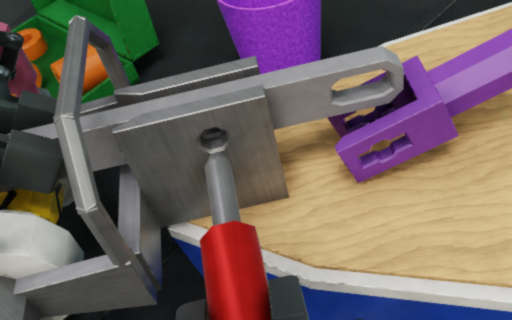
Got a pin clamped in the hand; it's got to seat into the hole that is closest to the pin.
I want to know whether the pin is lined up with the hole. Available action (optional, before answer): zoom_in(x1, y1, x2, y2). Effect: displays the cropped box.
zoom_in(140, 120, 270, 250)
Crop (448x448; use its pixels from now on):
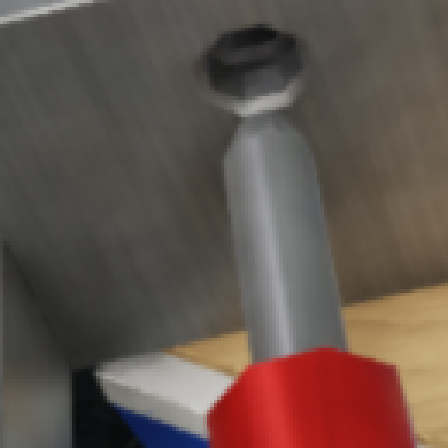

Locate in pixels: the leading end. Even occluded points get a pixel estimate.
x=262, y=125

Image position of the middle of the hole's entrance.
x=254, y=69

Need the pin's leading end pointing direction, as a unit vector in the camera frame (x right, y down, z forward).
[-0.16, -0.71, 0.68]

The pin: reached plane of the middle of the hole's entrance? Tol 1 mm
No

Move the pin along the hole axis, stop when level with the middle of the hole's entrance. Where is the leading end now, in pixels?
x=257, y=82

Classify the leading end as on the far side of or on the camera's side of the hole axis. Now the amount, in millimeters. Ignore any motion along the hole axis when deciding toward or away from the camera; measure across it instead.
2 mm to the far side

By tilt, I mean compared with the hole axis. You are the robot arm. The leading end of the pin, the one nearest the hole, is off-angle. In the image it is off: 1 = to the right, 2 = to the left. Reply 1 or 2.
2

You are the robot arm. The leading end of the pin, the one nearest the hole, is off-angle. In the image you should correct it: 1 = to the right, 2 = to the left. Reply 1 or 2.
1
